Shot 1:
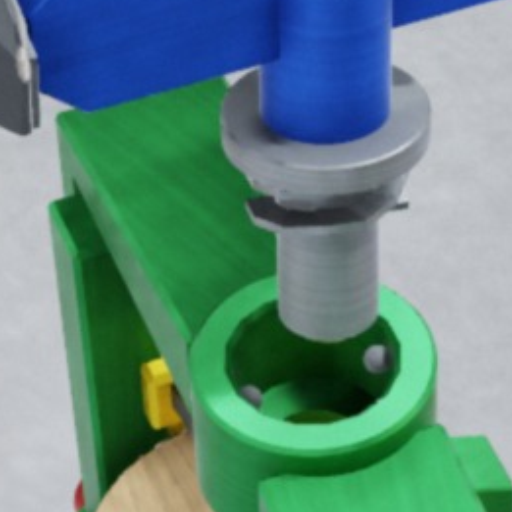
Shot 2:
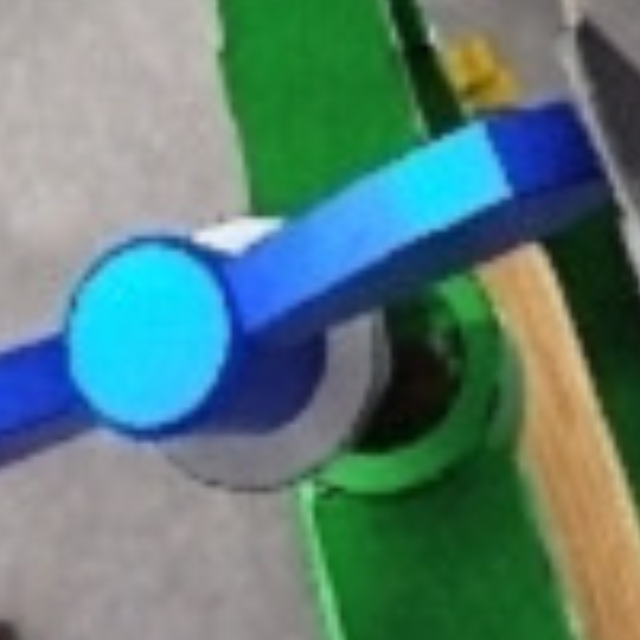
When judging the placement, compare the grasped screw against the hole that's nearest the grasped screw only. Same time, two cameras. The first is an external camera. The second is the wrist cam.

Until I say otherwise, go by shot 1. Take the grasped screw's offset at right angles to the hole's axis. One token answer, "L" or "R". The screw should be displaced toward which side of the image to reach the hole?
L

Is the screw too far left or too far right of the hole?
right

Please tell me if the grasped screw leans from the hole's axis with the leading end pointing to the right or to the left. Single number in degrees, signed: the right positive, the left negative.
-1

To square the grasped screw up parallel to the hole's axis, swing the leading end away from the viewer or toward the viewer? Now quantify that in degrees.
away, 11°

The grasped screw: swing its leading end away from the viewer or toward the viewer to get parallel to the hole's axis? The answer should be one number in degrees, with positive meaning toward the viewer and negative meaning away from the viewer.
-11

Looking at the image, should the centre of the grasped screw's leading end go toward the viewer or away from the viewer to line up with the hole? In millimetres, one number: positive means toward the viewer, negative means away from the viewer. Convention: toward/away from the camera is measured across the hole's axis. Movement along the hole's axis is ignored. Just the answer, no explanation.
1.8

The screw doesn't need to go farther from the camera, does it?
No, it doesn't.
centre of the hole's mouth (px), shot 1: (313, 357)
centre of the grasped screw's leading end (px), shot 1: (328, 319)
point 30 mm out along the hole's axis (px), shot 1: (306, 183)
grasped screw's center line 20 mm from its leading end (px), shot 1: (326, 182)
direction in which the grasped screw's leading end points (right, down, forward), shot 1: [0.04, 0.79, 0.62]
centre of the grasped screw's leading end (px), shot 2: (342, 361)
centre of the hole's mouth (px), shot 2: (371, 357)
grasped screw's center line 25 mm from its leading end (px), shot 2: (268, 351)
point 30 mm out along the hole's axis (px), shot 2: (298, 283)
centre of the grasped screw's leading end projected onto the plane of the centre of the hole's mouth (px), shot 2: (353, 371)
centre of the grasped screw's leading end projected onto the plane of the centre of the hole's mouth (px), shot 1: (329, 346)

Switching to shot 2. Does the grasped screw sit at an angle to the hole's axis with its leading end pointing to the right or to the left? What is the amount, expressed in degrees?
right, 2°
